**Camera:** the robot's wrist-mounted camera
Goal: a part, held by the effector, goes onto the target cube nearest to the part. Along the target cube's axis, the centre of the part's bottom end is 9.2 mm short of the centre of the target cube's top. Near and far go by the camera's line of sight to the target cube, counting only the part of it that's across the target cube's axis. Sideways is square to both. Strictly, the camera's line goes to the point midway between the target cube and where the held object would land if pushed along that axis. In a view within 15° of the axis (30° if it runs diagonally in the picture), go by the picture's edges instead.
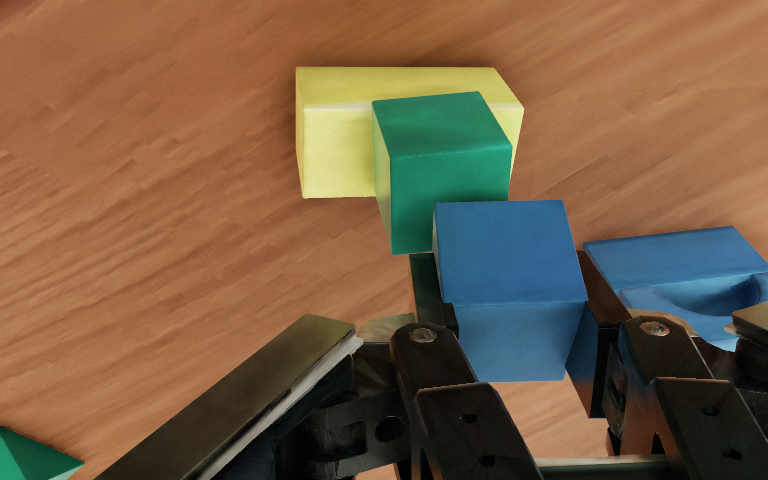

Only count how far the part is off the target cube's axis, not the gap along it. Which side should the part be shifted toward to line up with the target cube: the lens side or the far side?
the lens side
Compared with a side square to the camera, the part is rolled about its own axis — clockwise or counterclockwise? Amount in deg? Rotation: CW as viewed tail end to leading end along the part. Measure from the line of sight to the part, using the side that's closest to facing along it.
clockwise, 11 deg
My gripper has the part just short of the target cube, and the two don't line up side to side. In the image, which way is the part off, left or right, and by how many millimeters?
Right, 5.1 mm
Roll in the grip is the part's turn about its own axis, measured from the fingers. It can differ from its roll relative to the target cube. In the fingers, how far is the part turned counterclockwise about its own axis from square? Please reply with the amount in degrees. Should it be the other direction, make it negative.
1
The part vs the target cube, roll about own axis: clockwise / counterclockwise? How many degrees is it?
counterclockwise, 1 deg
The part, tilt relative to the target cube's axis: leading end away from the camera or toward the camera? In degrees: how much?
toward, 7 deg
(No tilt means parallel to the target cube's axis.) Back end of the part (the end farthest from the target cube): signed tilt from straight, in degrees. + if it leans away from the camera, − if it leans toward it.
7°
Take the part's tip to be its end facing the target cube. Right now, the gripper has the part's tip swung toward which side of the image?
Right
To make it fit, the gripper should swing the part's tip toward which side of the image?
Left
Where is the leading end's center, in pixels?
[492, 244]
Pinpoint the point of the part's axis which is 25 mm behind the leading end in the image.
[506, 331]
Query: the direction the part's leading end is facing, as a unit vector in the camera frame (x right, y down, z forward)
[-0.02, -0.74, 0.67]
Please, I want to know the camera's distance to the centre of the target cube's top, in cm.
17.8 cm
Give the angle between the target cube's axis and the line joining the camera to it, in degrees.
37 deg
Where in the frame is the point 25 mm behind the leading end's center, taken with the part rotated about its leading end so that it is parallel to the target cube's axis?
[525, 315]
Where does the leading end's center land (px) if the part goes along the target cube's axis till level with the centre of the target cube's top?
[482, 222]
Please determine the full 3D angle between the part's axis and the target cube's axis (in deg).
14 deg
